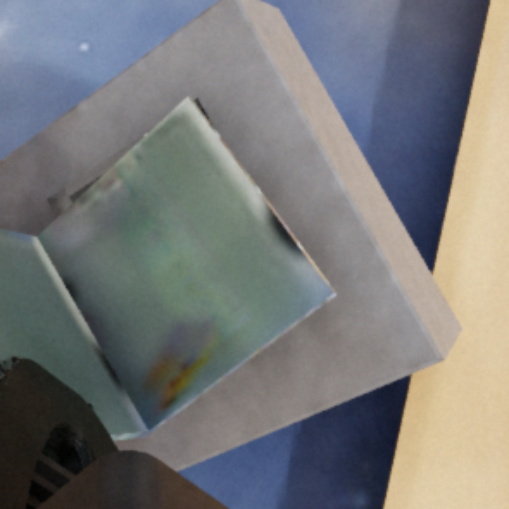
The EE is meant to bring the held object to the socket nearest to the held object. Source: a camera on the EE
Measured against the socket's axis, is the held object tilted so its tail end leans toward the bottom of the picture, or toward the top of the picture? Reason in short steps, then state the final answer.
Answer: Leading end at (169, 267)
30 mm back along its center line: (78, 245)
If it were straight, that would be at (90, 292)
The difference has a component of 48.6 px toward the top of the picture
At about 6.53 px/mm, that's 48.6 / 6.53 = 7.4 mm
Its tail end leans asin(7.4 / 30) = 14° that way, so its leading end points toward the bottom of the picture
Answer: up

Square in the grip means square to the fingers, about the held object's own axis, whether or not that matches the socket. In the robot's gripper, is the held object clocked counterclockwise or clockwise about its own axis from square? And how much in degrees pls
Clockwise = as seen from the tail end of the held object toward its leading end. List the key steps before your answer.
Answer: Across its leading end, its midline runs from (87, 335) to (260, 190)
Square in the fingers, that would run from (89, 338) to (258, 187)
So it's rolled about 2° clockwise
Answer: clockwise, 2°

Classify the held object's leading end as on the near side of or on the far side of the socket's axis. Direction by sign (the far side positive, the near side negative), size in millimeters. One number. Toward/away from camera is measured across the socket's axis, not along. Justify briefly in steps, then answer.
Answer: Leading end at (169, 267), socket at (165, 241)
Gap along the axis ≈ 30.2 mm
Pushed straight in, it lands at (226, 248)
Its miss has a component of 56.6 px to the near side
Scale that way ≈ 4.3 px/mm
Offset = 56.6 / 4.3 = 13.2 mm
Answer: -13.2

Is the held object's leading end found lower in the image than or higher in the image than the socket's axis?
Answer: lower

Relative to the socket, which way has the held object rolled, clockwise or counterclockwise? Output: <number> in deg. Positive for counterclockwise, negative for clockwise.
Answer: 11

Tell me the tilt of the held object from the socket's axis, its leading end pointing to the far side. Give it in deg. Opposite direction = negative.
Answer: -1
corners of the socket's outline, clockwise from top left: (46, 199), (197, 97), (303, 290), (136, 374)
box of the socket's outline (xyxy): [46, 97, 303, 374]
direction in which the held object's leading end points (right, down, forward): [0.56, 0.12, 0.82]
